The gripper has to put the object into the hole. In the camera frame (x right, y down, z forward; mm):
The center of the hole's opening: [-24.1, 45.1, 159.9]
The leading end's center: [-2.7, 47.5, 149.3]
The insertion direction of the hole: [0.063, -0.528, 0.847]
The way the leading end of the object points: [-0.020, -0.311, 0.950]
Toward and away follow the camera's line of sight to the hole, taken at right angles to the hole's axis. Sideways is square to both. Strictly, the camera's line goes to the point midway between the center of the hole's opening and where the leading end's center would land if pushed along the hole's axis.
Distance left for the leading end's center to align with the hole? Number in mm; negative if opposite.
21.2
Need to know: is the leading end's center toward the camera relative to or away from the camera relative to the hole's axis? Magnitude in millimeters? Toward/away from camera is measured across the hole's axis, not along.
7.2 mm toward
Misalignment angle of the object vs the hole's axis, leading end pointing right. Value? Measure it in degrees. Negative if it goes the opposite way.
-2.3
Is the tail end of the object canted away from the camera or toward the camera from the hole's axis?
Toward
